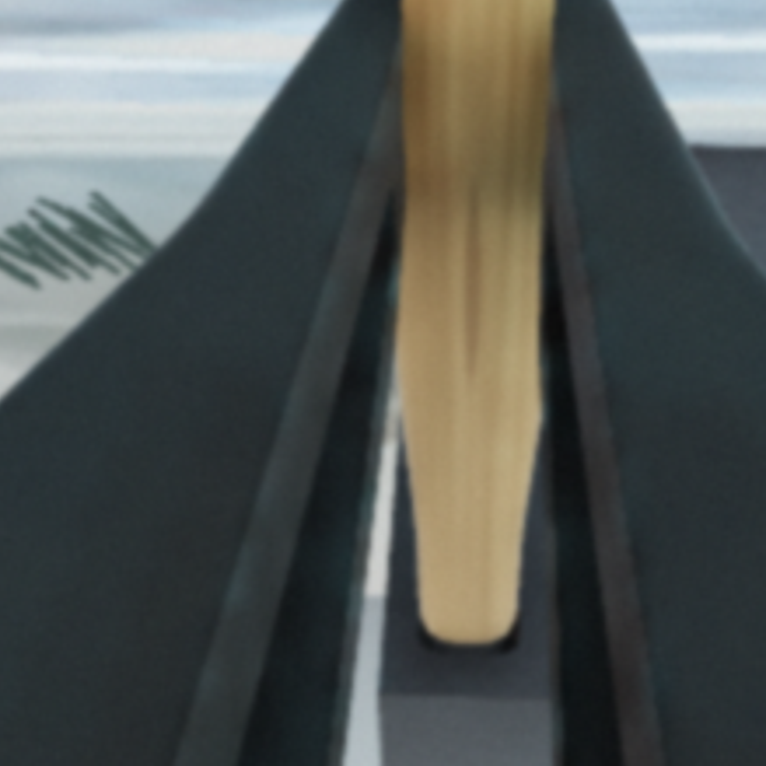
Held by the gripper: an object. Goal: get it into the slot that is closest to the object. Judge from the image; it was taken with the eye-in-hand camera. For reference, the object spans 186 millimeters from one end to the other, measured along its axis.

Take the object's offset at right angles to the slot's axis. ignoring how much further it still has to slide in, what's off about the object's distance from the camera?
it's too close
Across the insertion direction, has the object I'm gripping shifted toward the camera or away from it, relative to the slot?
It has shifted toward the camera.
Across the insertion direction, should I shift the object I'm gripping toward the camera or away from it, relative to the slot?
I should shift it away from the camera.
